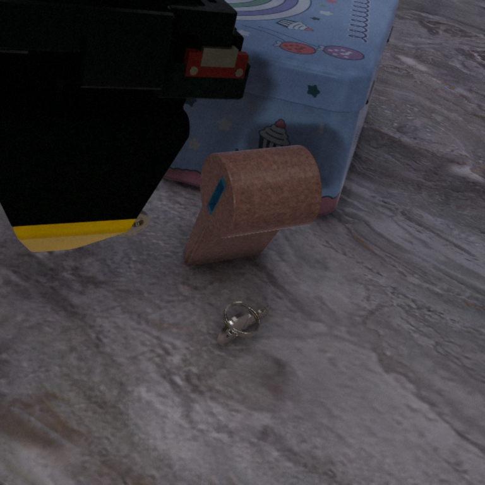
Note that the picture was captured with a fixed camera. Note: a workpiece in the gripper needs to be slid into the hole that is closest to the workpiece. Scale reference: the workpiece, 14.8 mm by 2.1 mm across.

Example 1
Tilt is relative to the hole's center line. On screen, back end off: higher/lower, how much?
Lower, 8°
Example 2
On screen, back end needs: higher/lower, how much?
Higher, 8°
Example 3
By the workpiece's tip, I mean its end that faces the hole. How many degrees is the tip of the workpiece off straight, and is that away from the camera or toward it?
13°, toward the camera
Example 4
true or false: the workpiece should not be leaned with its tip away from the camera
false
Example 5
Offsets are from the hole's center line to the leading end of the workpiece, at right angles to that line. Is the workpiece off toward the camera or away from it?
away
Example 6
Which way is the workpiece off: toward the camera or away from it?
Away from the camera, 3.8 mm.
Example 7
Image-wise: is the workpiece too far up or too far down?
Too far down
